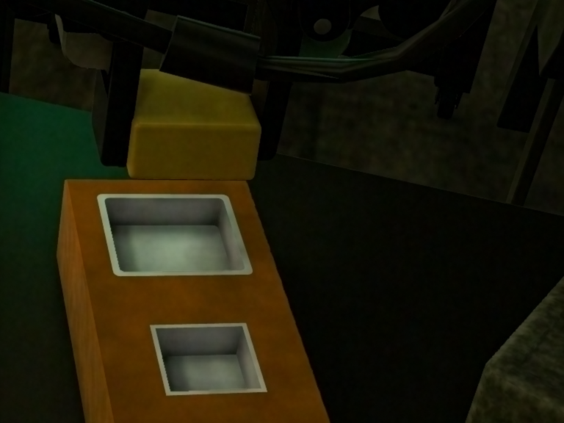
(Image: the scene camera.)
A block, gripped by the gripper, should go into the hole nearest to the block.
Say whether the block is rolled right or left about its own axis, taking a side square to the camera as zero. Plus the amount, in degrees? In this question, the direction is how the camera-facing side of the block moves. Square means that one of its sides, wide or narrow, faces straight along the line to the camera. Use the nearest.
right, 12 degrees

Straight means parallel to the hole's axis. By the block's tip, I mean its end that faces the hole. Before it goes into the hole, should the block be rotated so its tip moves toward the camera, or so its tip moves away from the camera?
It should be rotated so its tip moves away from the camera.

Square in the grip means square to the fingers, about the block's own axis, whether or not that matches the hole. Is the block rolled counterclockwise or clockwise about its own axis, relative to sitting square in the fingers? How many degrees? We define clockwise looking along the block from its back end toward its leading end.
clockwise, 1 degree

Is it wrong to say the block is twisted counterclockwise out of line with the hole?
Yes

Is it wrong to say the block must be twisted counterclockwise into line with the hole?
No

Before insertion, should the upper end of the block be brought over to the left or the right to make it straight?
right

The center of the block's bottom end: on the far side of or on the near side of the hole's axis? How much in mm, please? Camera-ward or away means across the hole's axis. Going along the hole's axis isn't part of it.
far side, 1 mm

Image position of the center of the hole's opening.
(173, 233)

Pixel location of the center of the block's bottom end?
(183, 150)

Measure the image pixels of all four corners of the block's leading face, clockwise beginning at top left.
(114, 119), (233, 122), (254, 182), (128, 181)

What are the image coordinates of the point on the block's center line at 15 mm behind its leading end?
(189, 99)

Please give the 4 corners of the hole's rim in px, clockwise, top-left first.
(103, 197), (222, 198), (245, 270), (120, 271)

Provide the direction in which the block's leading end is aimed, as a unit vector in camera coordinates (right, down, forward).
[-0.14, 0.83, 0.53]

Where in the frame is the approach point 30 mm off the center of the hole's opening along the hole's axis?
(189, 141)

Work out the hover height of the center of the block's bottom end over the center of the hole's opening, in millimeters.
26 mm

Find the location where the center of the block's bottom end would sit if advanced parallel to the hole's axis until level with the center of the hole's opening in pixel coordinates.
(170, 229)
